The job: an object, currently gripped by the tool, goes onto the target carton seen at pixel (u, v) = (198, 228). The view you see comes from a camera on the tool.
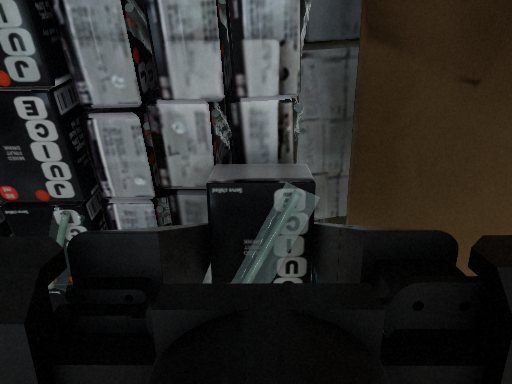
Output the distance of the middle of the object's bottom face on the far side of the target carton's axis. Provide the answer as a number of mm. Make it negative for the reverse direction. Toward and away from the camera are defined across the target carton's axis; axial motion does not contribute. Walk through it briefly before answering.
Leading end at [261, 217], target carton at [198, 228]
Gap along the axis ≈ 9.6 mm
Pushed straight on, it lands at [261, 207]
Its miss has a component of 29.6 px toward the camera
Scale that way ≈ 1.4 px/mm
Offset = 29.6 / 1.4 = 21.1 mm
Answer: -21.1
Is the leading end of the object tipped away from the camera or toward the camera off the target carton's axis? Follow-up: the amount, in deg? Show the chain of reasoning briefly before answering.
If it were straight, the object would be seen about 36° from end-on
It's seen about 23° from end-on
Its back end leans 36 - 23 = 13° toward the camera, so its leading end points away from the camera
Answer: Away, 13 deg
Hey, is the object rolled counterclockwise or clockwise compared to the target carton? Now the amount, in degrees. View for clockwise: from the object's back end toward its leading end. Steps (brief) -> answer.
Across its leading end, its midline runs from [218, 217] to [304, 217]
Matched to the target carton, that would run from [218, 217] to [304, 217]
So it's rolled about 0°
Answer: 0 deg
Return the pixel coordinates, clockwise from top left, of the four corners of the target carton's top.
[165, 192], [222, 192], [227, 260], [177, 260]
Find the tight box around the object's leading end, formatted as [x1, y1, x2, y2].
[215, 163, 306, 266]
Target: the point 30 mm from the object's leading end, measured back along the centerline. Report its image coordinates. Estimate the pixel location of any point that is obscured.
[261, 243]
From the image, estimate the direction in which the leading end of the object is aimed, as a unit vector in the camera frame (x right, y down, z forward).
[0.02, -0.33, 0.94]
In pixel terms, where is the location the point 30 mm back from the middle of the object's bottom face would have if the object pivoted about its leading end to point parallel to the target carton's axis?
[260, 254]
